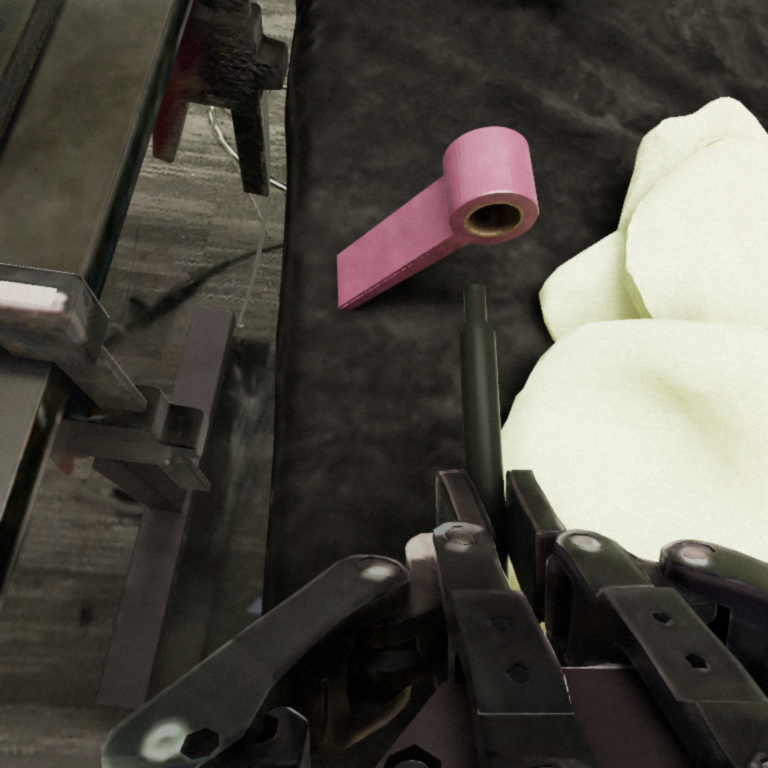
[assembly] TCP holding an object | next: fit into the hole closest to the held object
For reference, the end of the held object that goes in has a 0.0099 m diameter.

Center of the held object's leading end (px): [474, 287]
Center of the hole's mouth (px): [493, 220]
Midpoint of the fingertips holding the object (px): [481, 509]
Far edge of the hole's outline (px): [495, 234]
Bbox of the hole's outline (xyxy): [467, 203, 520, 235]
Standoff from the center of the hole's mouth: 17.8 mm
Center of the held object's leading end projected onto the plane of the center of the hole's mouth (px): [467, 233]
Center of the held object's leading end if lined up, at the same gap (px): [501, 275]

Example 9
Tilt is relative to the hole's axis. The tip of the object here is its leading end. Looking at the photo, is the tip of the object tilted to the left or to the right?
To the right.

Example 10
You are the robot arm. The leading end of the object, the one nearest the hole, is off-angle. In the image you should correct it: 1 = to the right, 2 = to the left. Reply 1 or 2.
2

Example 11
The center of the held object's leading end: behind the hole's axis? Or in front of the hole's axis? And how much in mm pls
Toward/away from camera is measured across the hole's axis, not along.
Behind, 4.3 mm

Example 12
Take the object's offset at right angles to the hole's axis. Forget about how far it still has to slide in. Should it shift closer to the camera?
Yes

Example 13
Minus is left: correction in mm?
7.7 mm

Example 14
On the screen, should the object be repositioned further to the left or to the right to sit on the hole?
It should be repositioned further to the right.

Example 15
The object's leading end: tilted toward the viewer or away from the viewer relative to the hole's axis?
Toward
